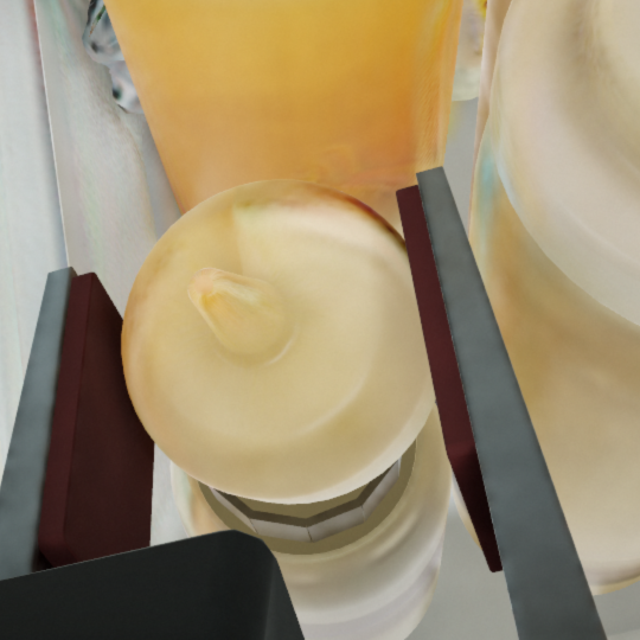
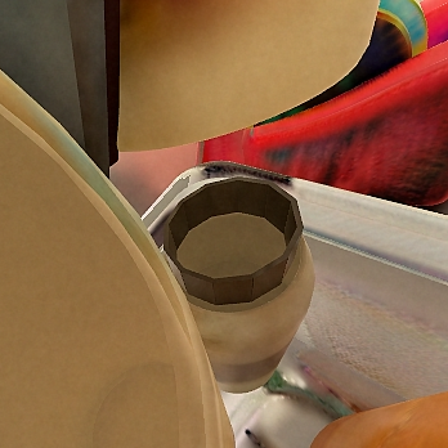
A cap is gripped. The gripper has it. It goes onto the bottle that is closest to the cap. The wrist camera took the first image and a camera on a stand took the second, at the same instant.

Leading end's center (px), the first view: (294, 348)
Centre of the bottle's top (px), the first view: (295, 415)
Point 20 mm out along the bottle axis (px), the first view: (283, 378)
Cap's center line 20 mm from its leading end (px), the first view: (256, 321)
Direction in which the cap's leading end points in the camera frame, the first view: [0.26, 0.30, 0.92]
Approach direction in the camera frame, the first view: [0.12, 0.46, 0.88]
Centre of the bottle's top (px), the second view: (226, 225)
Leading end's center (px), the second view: (203, 91)
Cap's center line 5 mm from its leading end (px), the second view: (199, 51)
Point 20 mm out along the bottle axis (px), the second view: (223, 161)
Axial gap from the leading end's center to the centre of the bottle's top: 35.0 mm
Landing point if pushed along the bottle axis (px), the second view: (216, 231)
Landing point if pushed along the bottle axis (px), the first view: (313, 418)

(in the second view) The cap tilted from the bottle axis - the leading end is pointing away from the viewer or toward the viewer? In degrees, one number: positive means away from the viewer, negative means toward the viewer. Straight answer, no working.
-13

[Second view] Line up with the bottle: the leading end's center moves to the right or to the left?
Right

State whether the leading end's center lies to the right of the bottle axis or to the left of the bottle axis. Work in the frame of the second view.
Left

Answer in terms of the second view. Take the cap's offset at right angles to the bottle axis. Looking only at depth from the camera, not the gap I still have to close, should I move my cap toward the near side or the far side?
Toward the far side.

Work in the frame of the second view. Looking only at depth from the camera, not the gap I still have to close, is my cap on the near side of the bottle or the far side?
It's on the near side.
